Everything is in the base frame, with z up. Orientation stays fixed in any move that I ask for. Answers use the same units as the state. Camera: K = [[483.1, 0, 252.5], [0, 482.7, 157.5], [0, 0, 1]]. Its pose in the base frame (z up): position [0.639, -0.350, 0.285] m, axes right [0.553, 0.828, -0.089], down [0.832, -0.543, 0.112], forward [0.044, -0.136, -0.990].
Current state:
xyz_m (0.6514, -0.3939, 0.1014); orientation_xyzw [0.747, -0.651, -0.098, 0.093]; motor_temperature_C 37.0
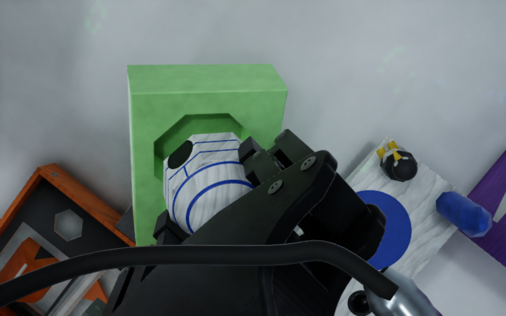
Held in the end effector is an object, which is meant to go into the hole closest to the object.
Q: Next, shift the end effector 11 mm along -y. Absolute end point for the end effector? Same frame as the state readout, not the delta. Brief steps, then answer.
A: Now at (0.6514, -0.3939, 0.1014)
Move by (0.0000, -0.0110, 0.0000)
x: 0.6514 + 0.0000 = 0.6514
y: -0.3939 - 0.0110 = -0.4049
z: 0.1014 + 0.0000 = 0.1014
Answer: (0.6514, -0.4049, 0.1014)
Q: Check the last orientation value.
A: [0.747, -0.651, -0.098, 0.093]
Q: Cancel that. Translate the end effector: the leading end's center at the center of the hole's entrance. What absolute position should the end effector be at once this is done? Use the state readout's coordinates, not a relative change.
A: (0.6444, -0.3934, 0.0952)
